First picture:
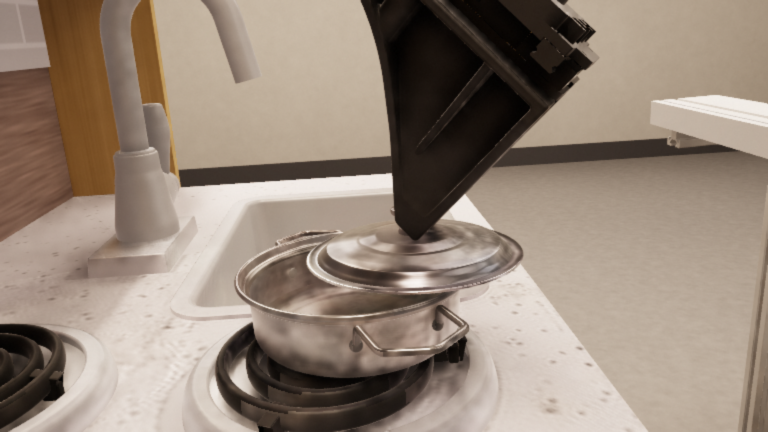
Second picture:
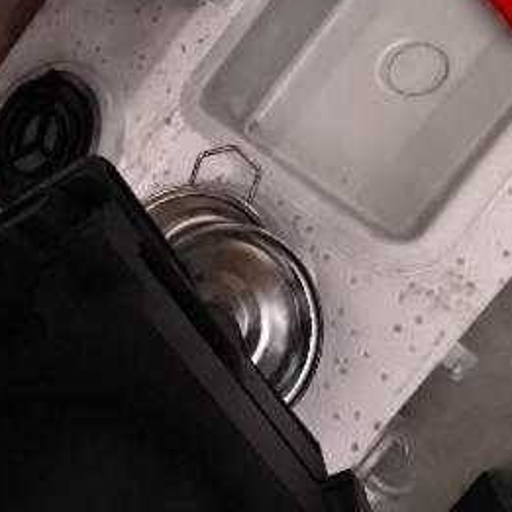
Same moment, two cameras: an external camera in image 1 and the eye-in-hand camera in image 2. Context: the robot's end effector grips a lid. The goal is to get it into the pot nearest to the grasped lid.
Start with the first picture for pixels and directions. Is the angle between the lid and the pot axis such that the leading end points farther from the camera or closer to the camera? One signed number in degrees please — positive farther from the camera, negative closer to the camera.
-1
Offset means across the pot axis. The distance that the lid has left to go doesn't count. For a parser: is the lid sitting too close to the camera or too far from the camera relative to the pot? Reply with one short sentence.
It is too far from the camera.
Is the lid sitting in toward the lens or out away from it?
out
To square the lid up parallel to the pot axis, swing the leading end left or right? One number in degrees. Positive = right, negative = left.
0
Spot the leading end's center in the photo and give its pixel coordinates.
x=414, y=253
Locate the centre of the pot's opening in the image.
x=353, y=265
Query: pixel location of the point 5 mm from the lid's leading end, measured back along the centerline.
x=413, y=242
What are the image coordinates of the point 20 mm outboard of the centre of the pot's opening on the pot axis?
x=350, y=220
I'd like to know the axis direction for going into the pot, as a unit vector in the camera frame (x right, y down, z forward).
[0.05, 0.96, 0.28]
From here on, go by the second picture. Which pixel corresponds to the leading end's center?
x=218, y=321
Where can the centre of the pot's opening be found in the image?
x=181, y=284
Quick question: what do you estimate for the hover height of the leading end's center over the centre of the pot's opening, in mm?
3 mm
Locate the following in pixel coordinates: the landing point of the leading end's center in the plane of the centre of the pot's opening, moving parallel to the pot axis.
x=220, y=321
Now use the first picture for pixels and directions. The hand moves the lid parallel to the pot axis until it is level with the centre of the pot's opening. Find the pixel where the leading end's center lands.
x=414, y=261
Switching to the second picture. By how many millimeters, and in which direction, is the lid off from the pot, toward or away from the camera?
21 mm toward the camera
